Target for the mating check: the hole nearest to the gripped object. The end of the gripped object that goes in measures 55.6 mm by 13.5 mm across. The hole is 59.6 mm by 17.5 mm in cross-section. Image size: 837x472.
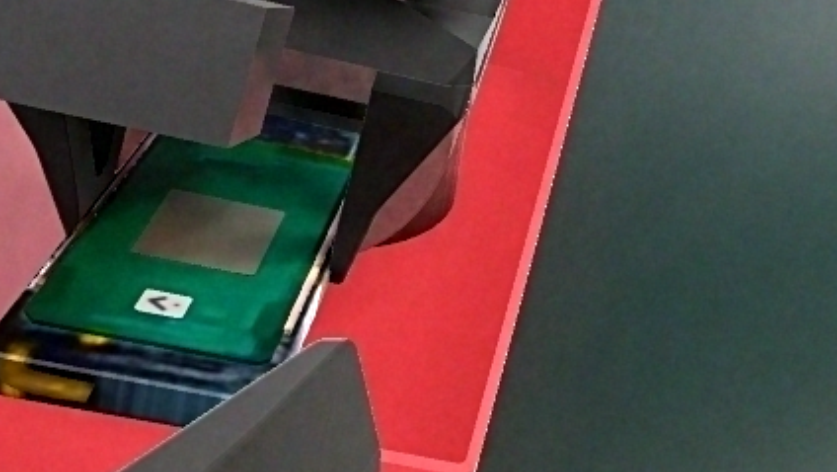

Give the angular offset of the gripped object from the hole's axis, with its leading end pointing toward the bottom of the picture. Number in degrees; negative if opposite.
-6
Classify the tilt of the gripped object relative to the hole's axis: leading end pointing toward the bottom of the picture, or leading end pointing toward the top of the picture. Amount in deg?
6 degrees up
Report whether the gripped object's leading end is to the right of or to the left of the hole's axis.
Right
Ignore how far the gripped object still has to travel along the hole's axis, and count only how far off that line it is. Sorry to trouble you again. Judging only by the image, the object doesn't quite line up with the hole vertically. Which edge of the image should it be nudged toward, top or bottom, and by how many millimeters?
Top, 3.0 mm
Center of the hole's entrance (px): [279, 114]
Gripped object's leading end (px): [280, 132]
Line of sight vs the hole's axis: 26 degrees
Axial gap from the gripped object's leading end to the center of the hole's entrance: 6.0 mm
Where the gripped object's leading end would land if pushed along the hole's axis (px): [286, 124]
